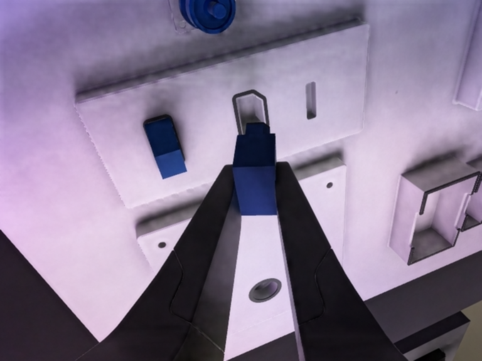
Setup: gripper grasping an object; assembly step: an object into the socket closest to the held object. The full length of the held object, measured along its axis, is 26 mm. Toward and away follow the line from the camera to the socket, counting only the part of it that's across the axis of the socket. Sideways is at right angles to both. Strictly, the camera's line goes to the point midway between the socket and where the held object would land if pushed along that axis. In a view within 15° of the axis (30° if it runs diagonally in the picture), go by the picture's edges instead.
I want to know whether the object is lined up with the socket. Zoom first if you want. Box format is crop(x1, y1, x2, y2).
crop(170, 50, 320, 200)
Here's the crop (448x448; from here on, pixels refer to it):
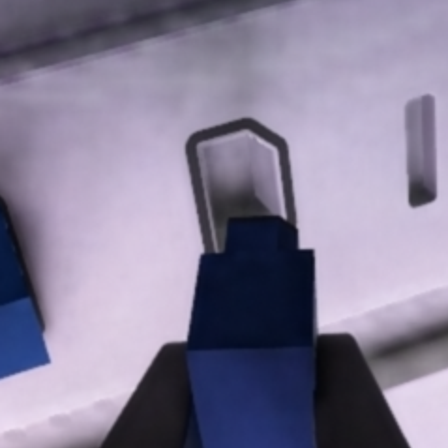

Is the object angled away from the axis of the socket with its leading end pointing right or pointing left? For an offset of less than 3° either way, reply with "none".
right

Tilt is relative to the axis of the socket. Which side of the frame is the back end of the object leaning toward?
Left

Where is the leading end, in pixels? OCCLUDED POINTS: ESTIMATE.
[267, 274]

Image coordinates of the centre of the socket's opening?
[245, 200]

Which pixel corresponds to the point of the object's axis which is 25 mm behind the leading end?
[257, 419]

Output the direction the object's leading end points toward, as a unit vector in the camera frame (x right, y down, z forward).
[0.08, -0.69, 0.72]

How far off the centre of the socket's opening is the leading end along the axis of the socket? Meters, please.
0.0199 m

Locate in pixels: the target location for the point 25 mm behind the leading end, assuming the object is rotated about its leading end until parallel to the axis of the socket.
[357, 381]

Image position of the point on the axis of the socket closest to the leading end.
[302, 261]

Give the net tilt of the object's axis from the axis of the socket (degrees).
25°
